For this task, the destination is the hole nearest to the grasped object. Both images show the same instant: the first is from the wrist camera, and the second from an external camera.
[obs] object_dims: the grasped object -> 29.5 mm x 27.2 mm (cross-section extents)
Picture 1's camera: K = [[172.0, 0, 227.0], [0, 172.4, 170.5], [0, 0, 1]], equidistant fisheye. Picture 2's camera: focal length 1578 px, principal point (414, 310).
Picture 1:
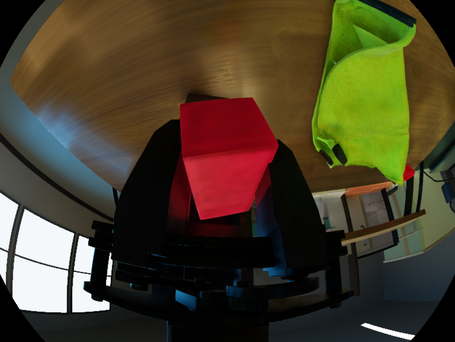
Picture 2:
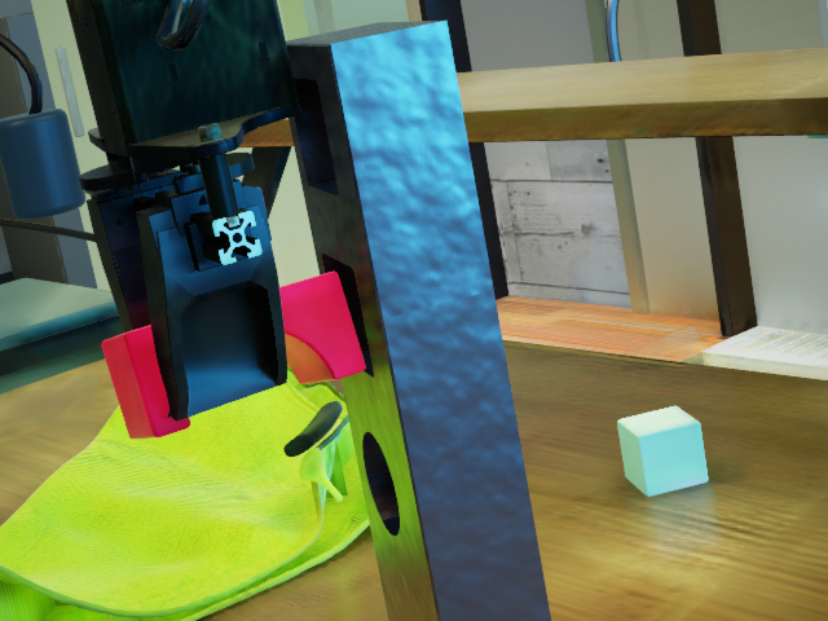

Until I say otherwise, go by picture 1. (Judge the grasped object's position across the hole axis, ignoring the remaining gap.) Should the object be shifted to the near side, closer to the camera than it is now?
Yes
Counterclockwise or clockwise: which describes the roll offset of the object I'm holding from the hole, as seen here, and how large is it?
Counterclockwise, 13°.
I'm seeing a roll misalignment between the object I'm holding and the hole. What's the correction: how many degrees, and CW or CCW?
13° CW
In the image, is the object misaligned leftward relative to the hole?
No
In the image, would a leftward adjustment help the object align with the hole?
Yes
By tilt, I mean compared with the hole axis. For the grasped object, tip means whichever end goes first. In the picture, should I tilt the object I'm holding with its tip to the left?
Yes
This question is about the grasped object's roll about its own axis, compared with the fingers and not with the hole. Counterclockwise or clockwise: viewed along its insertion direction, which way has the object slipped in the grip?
It has slipped counterclockwise in the grip.
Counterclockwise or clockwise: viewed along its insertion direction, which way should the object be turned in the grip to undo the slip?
It should be turned clockwise in the grip.
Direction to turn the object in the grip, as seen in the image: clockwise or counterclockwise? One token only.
clockwise
